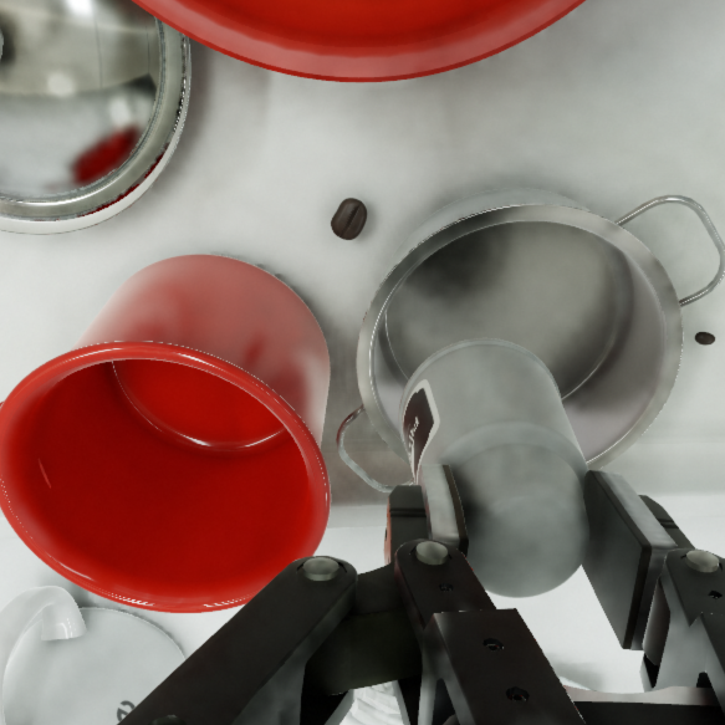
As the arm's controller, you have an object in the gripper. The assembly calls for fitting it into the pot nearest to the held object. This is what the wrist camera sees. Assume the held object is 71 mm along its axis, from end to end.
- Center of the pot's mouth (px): [517, 366]
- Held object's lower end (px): [479, 415]
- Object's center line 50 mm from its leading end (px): [508, 500]
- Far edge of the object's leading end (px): [498, 483]
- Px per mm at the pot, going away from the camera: 2.9
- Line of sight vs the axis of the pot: 29°
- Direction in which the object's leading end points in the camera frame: [-0.03, -0.42, 0.91]
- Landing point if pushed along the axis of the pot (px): [473, 386]
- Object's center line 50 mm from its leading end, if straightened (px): [500, 526]

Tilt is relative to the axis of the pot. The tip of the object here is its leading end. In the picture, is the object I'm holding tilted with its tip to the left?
Yes

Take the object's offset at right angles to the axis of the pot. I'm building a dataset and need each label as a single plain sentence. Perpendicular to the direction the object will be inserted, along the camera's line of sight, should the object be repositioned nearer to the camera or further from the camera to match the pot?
It should be repositioned nearer to the camera.

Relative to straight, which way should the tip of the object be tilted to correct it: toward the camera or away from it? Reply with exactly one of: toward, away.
toward

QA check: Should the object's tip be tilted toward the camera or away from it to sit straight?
The tip should be tilted 8° toward the camera.

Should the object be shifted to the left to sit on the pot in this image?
No

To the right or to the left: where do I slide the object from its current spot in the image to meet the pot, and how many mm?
To the right, 14 mm
